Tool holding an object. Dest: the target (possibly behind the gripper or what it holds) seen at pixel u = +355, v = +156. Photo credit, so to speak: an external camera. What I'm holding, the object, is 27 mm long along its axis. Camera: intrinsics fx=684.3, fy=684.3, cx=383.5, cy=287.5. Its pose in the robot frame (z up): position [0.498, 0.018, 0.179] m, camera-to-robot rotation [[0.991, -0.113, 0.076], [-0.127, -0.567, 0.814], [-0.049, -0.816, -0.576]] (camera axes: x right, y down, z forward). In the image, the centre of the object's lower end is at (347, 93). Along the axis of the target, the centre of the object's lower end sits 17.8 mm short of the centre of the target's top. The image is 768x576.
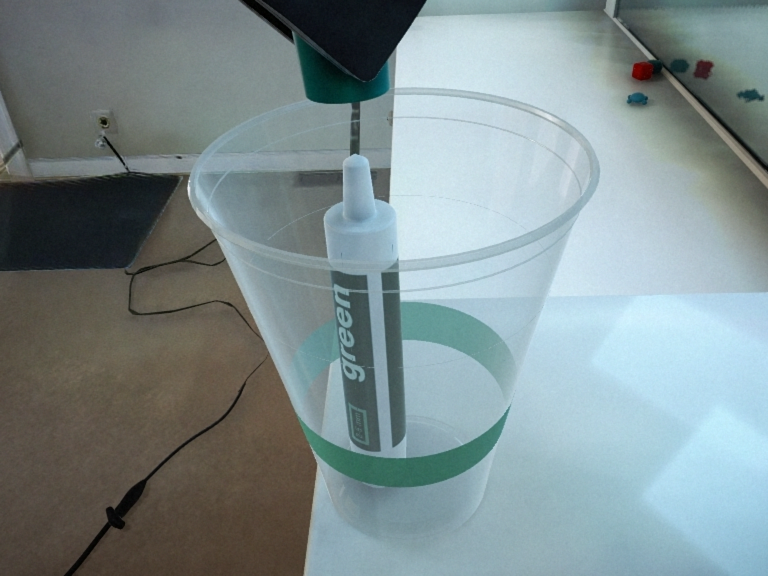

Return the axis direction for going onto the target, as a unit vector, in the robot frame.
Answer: [0.00, 0.00, -1.00]
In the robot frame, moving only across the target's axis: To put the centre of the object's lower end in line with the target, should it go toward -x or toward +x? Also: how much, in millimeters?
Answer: +x, 1.0 mm
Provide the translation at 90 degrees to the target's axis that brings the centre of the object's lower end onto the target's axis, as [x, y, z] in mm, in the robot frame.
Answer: [1.0, 8.0, 0.0]
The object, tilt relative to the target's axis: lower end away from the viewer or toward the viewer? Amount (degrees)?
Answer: Toward, 3°
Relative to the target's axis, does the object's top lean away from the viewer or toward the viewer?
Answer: Away
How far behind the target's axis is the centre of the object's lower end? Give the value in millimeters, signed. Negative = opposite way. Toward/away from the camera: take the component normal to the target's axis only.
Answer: -8.0
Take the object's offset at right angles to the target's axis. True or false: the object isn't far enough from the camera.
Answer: True
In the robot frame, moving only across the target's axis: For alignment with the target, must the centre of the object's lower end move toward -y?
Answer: No
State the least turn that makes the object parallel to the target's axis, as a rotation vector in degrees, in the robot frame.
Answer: [3, 3, 0]
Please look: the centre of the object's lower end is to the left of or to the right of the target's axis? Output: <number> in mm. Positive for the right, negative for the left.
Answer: -0.5
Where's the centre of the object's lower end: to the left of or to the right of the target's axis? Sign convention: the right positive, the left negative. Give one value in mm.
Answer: -0.5
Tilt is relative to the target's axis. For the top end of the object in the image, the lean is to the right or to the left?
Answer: left
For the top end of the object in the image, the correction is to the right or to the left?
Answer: right
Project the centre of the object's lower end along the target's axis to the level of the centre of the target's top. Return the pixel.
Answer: (354, 171)
